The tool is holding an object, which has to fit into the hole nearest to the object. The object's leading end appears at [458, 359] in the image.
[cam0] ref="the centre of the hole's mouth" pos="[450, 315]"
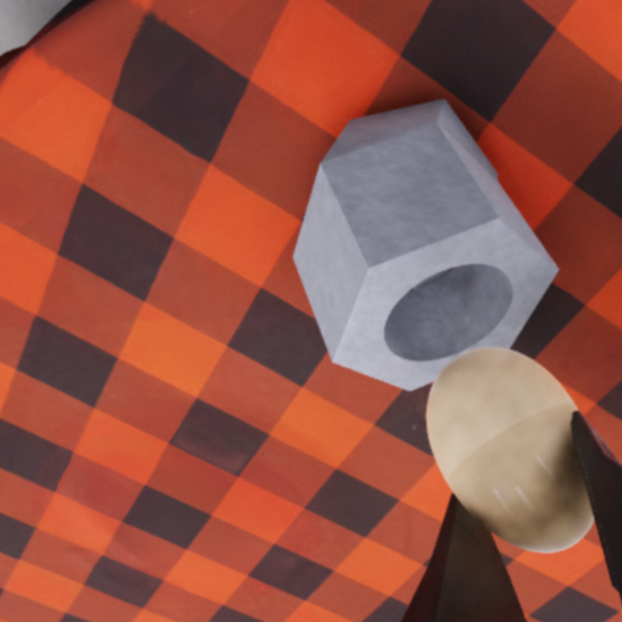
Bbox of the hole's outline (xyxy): [383, 264, 512, 360]
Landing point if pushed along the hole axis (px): [439, 321]
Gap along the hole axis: 16.2 mm
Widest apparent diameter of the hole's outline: 140 px
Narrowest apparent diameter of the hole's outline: 80 px
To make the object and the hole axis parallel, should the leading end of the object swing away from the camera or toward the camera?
Away
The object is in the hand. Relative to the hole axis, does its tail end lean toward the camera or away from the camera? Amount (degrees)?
Away, 14°
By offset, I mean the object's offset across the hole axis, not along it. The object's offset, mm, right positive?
-4.1 mm
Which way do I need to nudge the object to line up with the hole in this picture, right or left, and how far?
Right, 4.1 mm
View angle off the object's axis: 72°
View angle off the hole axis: 55°
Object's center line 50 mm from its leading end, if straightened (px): [529, 496]
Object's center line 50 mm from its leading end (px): [545, 497]
